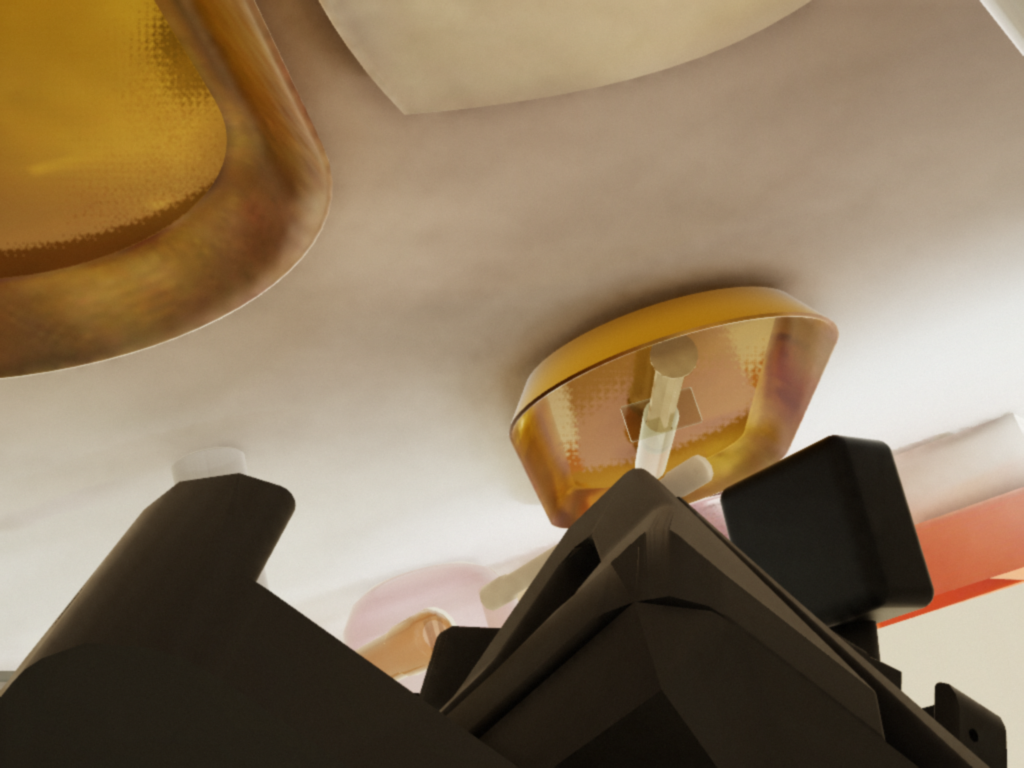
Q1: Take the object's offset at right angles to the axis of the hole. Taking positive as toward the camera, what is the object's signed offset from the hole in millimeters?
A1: -2 mm

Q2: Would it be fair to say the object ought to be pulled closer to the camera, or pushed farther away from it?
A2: pulled

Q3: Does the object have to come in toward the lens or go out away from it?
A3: in
